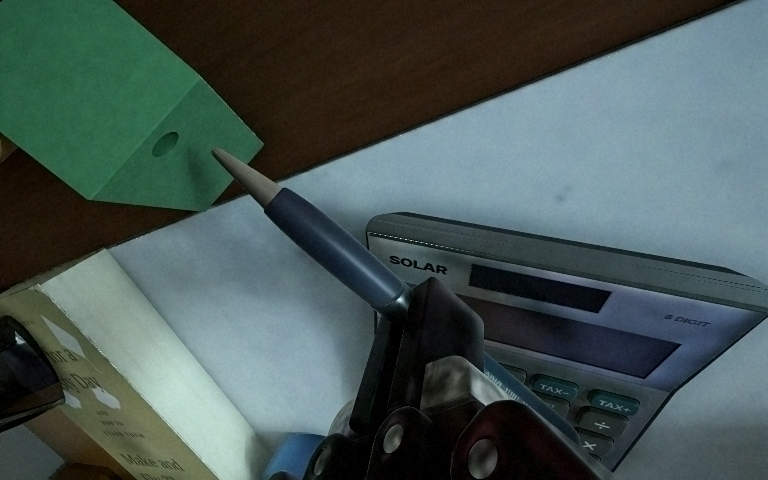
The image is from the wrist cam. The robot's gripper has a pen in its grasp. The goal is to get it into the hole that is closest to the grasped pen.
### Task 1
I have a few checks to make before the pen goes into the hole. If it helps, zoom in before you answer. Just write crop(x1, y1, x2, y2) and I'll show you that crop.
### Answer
crop(120, 30, 330, 240)
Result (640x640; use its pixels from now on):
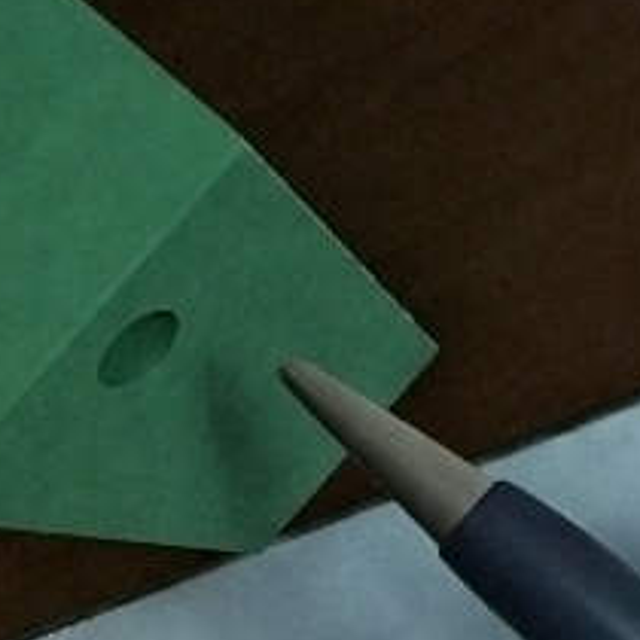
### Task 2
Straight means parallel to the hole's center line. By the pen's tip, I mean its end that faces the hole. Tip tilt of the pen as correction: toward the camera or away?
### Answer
As correction, the tip should be tilted 10° away from the camera.
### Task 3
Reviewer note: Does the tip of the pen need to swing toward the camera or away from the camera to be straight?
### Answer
The tip needs to swing 10° away from the camera.
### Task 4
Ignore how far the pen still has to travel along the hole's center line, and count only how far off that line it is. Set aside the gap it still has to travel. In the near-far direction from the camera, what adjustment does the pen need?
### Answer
Move it farther from the camera.
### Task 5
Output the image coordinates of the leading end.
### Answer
(282, 362)
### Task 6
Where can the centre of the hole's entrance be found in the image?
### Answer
(139, 349)
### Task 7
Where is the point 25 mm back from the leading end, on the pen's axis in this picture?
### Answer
(551, 588)
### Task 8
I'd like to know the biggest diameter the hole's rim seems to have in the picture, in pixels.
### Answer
102 px
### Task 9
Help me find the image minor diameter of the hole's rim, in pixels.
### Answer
48 px
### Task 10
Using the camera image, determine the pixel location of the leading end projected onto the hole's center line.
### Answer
(236, 429)
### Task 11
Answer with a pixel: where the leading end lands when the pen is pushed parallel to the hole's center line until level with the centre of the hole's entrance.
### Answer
(183, 279)
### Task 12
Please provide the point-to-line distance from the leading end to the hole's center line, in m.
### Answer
0.0063 m
